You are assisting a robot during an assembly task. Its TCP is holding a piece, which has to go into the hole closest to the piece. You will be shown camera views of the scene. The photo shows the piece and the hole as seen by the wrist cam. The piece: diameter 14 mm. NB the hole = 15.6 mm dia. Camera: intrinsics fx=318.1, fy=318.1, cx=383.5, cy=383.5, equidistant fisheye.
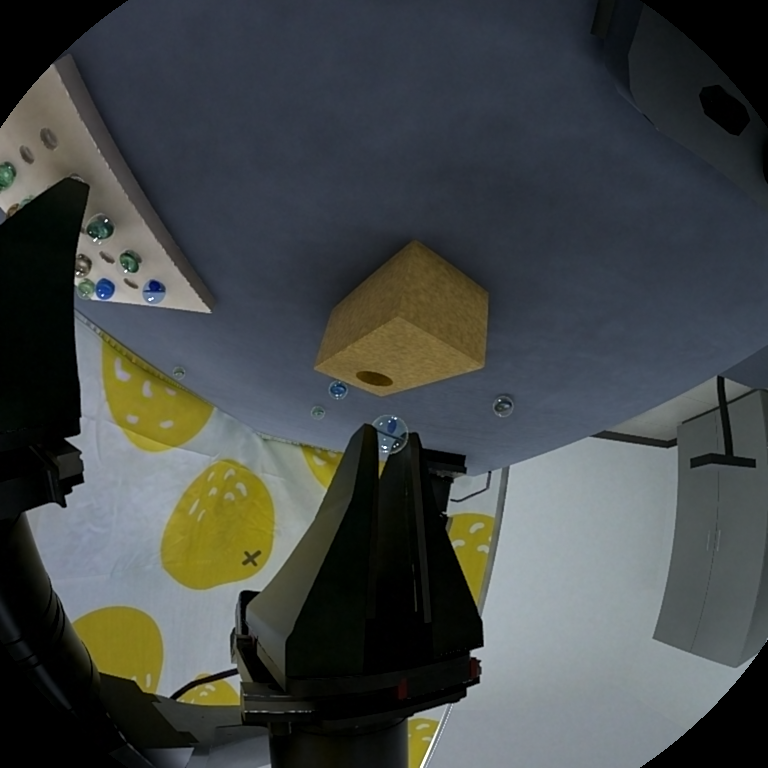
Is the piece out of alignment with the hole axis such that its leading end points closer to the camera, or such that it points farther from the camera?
closer
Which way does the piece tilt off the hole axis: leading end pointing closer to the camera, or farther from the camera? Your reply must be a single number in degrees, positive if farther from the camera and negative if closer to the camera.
-16
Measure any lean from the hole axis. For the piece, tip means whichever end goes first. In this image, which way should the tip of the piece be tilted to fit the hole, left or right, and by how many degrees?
Left, 9 degrees
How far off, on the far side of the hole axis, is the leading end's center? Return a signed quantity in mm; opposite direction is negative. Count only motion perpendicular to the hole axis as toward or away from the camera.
-10
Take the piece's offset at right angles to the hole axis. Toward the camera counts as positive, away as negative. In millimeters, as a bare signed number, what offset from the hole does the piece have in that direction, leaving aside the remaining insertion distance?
10
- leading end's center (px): (395,416)
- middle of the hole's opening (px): (374,379)
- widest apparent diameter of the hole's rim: 38 px
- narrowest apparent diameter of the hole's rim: 13 px
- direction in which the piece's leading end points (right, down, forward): [0.36, -0.93, 0.07]
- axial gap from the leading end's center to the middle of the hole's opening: 16 mm
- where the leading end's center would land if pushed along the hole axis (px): (403,376)
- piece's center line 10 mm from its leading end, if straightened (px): (390,443)
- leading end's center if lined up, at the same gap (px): (365,416)
